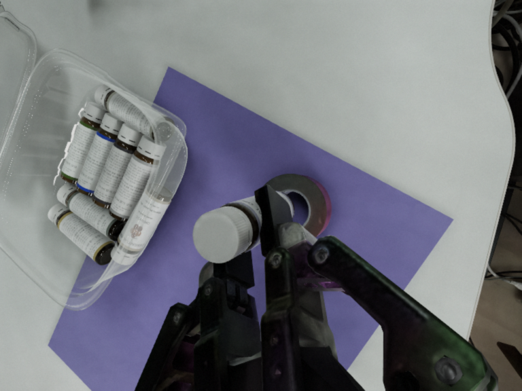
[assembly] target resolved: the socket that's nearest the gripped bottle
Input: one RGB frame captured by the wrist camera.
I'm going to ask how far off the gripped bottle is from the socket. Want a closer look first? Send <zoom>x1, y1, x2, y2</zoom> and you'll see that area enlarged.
<zoom>200, 150, 340, 290</zoom>
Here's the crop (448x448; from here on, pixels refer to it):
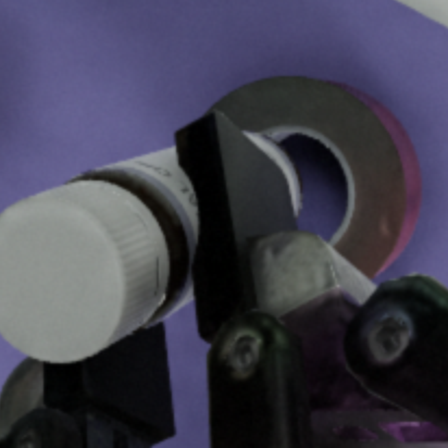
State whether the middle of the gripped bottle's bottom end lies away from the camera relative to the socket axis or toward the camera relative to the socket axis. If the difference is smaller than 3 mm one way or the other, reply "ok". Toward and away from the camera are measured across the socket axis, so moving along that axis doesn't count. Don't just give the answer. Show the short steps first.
Leading end at x=246, y=189, socket at x=289, y=193
Gap along the axis ≈ 27.2 mm
Pushed straight in, it lands at x=283, y=179
Its miss has a component of 1.1 px away from the camera
Scale that way ≈ 4.41 px/mm
Offset = 1.1 / 4.41 = 0.2 mm
So: ok
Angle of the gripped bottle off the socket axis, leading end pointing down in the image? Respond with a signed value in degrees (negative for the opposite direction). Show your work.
Leading end at x=246, y=189
50 mm back along its center line: x=138, y=239
If it were straight, that would be at x=145, y=215
The difference has a component of 21.1 px down in the image
At about 6.79 px/mm, that's 21.1 / 6.79 = 3.1 mm
Its back end leans asin(3.1 / 50) = 4° that way, so its leading end points up in the image
So: -4
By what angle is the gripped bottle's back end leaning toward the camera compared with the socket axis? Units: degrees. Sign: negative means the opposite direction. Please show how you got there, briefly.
Leading end at x=246, y=189
50 mm back along its center line: x=138, y=239
If it were straight, that would be at x=145, y=215
The difference has a component of 14.3 px away from the camera
At about 6.2 px/mm, that's 14.3 / 6.2 = 2.3 mm
Its back end leans asin(2.3 / 50) = 3° that way, so its leading end points toward the camera
So: -3
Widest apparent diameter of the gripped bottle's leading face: 120 px
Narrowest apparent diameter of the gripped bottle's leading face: 111 px
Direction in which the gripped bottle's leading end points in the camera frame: [0.37, -0.11, 0.92]
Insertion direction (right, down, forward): [0.34, -0.04, 0.94]
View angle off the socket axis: 16°
